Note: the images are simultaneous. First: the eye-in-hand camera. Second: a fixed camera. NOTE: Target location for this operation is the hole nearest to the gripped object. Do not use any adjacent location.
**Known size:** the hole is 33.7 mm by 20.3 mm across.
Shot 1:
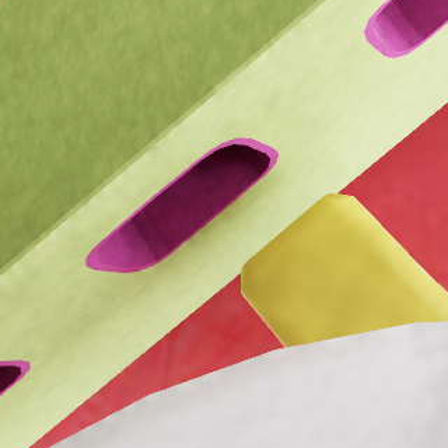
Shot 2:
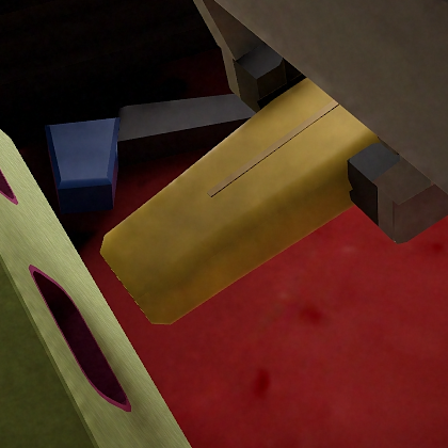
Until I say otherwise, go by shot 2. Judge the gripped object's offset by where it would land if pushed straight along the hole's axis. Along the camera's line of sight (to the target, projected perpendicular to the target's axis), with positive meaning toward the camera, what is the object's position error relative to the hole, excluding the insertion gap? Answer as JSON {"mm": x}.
{"mm": -14.7}

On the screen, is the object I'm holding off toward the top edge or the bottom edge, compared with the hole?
top

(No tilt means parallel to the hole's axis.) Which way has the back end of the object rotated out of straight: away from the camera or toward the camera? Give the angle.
Away from the camera, 9°

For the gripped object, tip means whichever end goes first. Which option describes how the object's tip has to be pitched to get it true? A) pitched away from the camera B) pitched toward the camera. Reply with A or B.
A

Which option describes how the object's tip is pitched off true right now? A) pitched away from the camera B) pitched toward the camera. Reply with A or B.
B
